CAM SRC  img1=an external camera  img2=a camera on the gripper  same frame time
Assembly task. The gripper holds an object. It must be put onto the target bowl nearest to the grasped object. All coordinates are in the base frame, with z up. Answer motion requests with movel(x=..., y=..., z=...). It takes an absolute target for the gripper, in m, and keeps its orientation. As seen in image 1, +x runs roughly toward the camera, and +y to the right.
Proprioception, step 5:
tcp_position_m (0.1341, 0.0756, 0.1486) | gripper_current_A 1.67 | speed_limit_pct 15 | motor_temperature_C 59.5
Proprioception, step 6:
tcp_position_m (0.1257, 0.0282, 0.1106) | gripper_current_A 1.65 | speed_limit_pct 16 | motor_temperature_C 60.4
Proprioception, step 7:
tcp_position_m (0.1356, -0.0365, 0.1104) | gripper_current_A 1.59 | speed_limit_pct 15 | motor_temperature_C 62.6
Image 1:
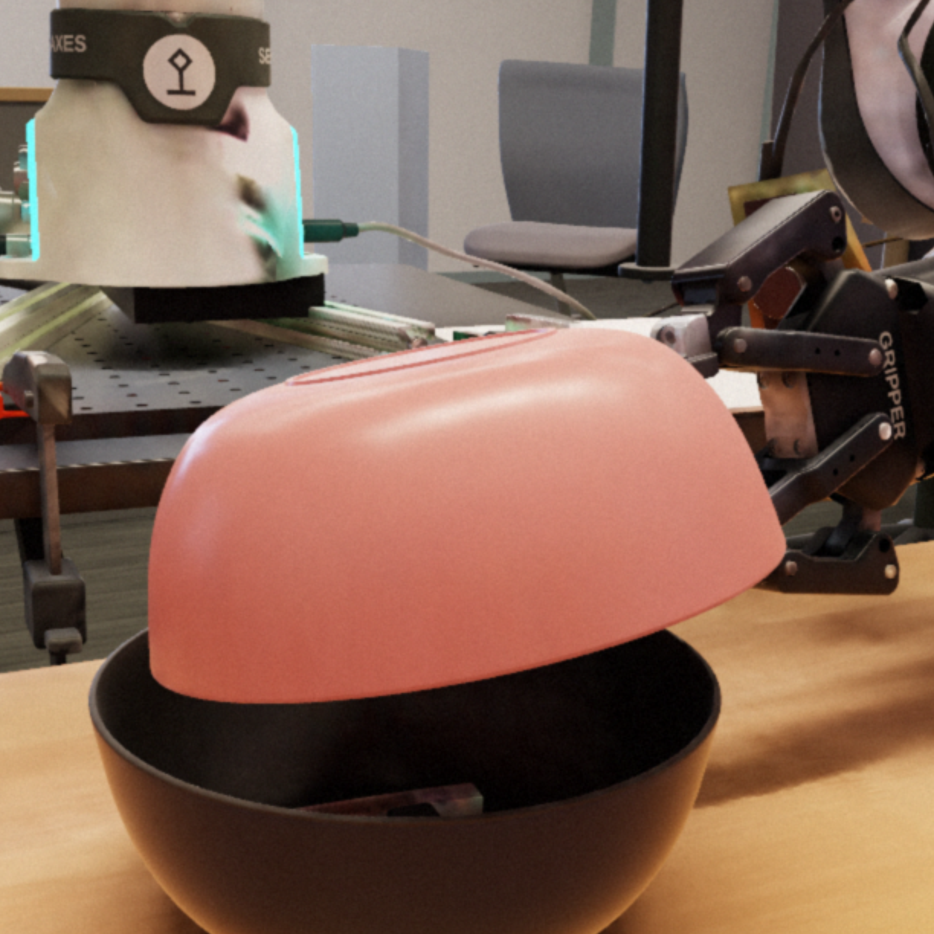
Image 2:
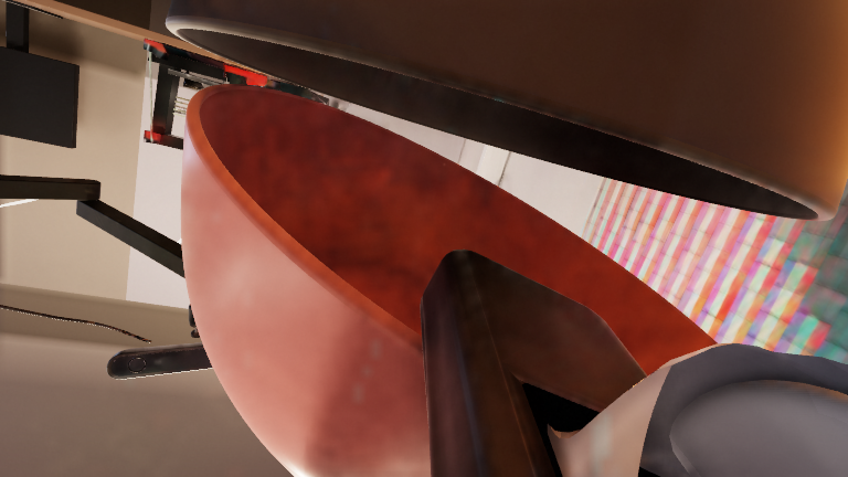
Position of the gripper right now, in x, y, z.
(0.1356, -0.0365, 0.1104)
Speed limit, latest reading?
15%
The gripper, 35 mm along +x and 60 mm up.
movel(x=0.1706, y=-0.0365, z=0.1704)
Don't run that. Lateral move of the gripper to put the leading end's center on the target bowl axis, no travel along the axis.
movel(x=0.1332, y=-0.0525, z=0.1104)
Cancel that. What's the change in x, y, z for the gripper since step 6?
(0.0099, -0.0647, -0.0002)
